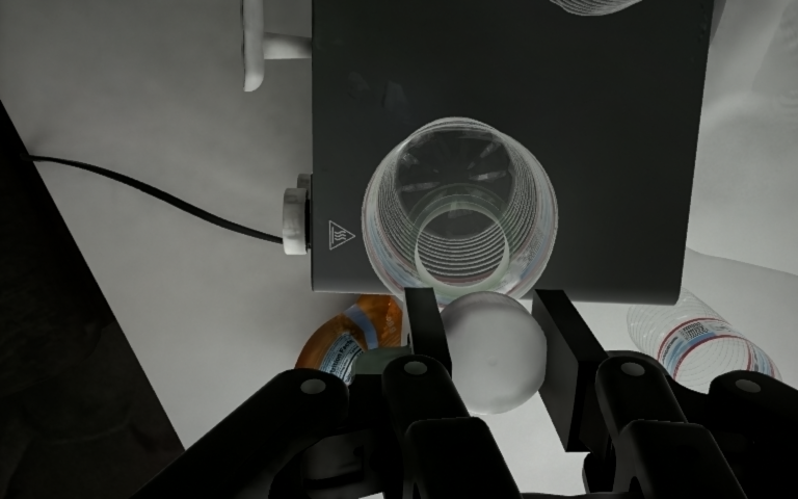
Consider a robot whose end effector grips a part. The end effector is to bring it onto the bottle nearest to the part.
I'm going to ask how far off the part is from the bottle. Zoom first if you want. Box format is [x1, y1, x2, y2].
[290, 139, 650, 499]
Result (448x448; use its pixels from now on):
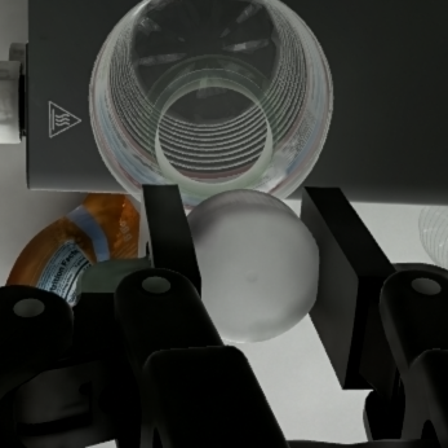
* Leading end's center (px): (240, 257)
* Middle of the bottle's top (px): (212, 133)
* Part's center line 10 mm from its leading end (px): (250, 274)
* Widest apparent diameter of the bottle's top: 131 px
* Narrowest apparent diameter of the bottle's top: 124 px
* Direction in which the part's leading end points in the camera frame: [-0.06, -0.17, 0.98]
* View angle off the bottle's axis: 12°
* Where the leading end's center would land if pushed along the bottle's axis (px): (235, 220)
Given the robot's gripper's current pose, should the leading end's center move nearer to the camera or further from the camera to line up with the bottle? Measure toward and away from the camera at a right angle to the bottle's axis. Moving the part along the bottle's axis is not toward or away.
Nearer
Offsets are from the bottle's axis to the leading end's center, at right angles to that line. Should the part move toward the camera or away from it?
toward
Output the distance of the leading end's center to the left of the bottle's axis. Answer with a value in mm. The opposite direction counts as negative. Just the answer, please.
-3.0
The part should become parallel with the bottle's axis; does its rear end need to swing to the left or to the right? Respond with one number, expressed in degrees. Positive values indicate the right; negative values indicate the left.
-8
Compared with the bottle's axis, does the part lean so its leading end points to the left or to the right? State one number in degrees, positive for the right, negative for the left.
-8
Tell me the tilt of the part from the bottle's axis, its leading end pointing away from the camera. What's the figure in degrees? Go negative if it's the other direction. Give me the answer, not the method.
2
